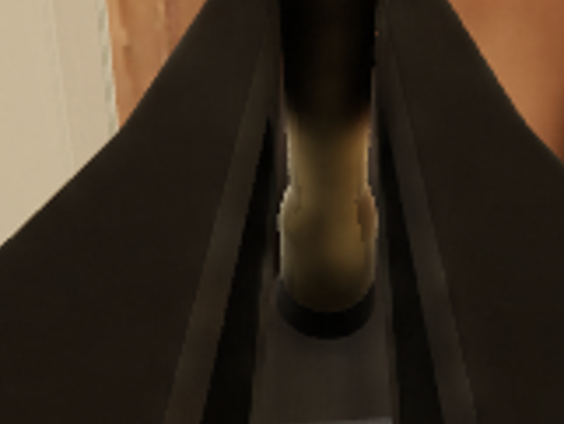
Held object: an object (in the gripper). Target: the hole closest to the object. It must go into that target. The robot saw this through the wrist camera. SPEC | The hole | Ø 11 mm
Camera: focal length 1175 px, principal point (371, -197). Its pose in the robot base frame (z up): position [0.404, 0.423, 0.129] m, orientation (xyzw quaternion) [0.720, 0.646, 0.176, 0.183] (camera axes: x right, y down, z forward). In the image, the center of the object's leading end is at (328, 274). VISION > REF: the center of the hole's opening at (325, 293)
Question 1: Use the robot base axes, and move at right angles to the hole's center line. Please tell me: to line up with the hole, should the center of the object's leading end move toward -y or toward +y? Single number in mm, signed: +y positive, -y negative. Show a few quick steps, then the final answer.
Move to the right ≈ 0.0 mm, along [0.23, 0.97, 0.12]
Move further from the camera ≈ -0.4 mm, along [0.03, 0.12, -0.99]
y: 0.0 × 0.97 + -0.4 × 0.12 = 0.0 mm
Answer: 0.0

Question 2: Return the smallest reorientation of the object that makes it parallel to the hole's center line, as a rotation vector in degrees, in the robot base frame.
[-1, -3, -6]

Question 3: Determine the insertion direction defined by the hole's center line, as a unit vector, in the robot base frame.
[0.97, -0.23, 0.00]

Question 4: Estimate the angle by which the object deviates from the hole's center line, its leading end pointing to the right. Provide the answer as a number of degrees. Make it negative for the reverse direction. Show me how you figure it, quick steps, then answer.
Leading end at (328, 274)
30 mm back along its center line: (327, 71)
If it were straight, that would be at (362, 60)
The difference has a component of 32.6 px to the left
At about 10.66 px/mm, that's 32.6 / 10.66 = 3.1 mm
Its tail end leans asin(3.1 / 30) = 6° that way, so its leading end points to the right
Answer: 6

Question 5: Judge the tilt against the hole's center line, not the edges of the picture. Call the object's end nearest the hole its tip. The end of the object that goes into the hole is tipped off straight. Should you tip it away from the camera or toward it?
toward

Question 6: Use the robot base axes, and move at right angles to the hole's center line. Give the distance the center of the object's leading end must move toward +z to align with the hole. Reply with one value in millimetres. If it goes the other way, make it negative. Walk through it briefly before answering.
Move to the right ≈ 0.0 mm, along [0.23, 0.97, 0.12]
Move further from the camera ≈ -0.4 mm, along [0.03, 0.12, -0.99]
z: 0.0 × 0.12 + -0.4 × -0.99 = 0.4 mm
Answer: 0.4

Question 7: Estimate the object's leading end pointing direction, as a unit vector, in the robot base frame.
[0.99, -0.12, -0.05]
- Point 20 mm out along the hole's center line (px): (346, 160)
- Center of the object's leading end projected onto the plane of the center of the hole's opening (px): (325, 290)
